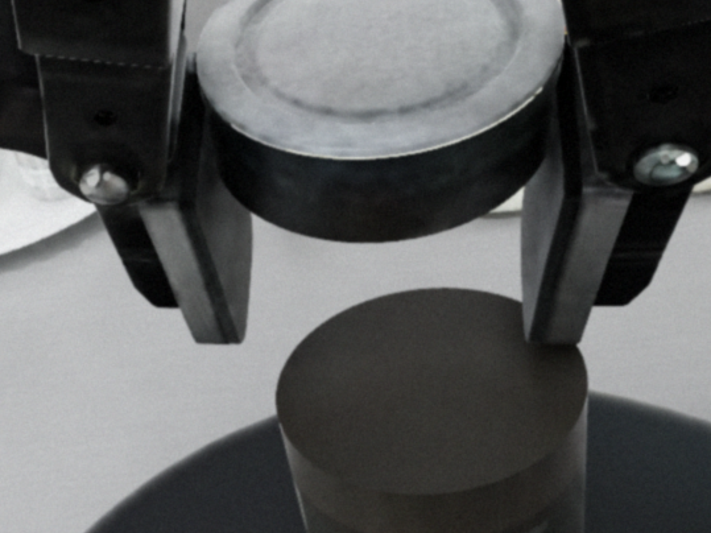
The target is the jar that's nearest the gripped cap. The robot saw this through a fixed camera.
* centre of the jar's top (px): (424, 378)
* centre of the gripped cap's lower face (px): (377, 124)
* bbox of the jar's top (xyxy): [278, 285, 587, 491]
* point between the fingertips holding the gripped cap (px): (381, 289)
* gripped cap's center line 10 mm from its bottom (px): (374, 53)
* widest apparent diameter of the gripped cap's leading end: 342 px
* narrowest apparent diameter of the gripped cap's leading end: 213 px
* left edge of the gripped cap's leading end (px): (211, 143)
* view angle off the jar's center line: 48 degrees
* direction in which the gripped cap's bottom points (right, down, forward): [0.18, 0.62, 0.77]
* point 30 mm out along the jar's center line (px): (401, 185)
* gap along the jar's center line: 0.032 m
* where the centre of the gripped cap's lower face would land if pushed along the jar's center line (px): (403, 327)
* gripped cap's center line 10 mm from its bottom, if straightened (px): (366, 46)
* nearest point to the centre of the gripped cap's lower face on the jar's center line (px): (399, 169)

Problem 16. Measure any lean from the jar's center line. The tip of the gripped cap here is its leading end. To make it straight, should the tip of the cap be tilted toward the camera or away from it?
The tip should be tilted 10° toward the camera.

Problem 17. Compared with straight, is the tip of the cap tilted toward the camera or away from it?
The tip is tilted 10° away from the camera.

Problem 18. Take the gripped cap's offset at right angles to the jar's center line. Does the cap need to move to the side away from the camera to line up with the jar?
No

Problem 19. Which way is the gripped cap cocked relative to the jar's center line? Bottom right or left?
left

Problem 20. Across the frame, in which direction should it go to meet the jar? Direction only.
right

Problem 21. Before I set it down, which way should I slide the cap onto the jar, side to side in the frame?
Right
